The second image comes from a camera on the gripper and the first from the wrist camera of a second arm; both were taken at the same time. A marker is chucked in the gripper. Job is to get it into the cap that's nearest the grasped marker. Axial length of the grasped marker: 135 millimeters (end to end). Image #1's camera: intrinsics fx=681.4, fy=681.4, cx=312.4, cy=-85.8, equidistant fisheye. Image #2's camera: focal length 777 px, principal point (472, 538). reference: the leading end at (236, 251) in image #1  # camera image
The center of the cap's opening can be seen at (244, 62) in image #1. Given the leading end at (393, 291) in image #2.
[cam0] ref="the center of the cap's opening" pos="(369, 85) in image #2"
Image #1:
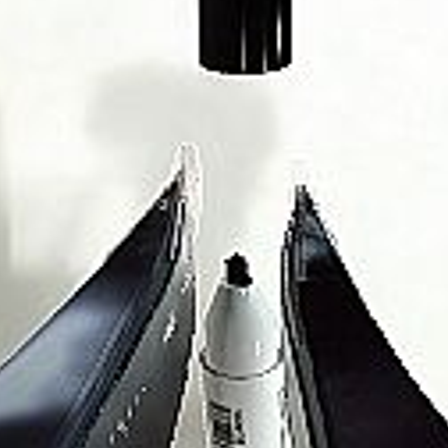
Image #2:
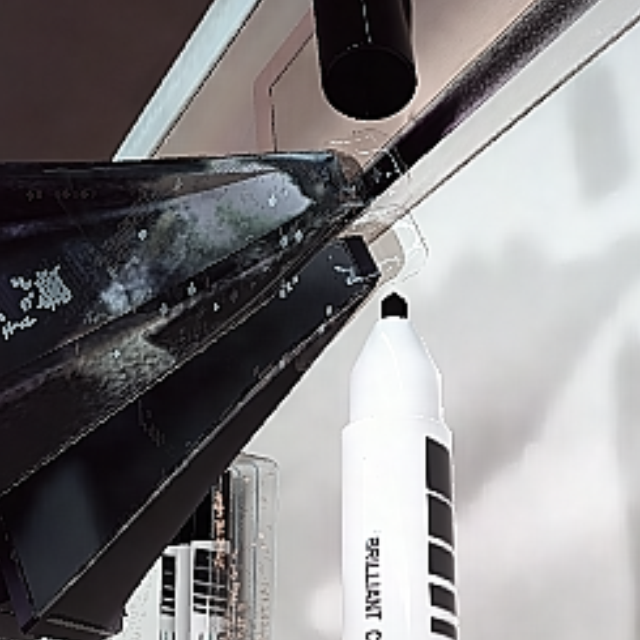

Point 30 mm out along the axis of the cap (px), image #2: (390, 252)

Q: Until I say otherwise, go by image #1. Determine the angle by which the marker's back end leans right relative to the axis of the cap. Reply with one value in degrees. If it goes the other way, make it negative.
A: 0
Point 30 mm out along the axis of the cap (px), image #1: (247, 226)
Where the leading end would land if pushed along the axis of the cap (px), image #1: (231, 62)

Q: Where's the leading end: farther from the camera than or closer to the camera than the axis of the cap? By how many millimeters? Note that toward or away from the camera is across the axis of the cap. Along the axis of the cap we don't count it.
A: 0 mm
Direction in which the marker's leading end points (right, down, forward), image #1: [0.00, -1.00, 0.03]
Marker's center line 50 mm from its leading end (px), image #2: (400, 622)
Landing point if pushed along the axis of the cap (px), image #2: (369, 95)

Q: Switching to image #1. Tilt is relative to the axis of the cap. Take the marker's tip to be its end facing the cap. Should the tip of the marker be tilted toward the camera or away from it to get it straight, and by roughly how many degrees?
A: Toward the camera, 5°

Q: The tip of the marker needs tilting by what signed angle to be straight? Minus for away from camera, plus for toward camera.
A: +5°
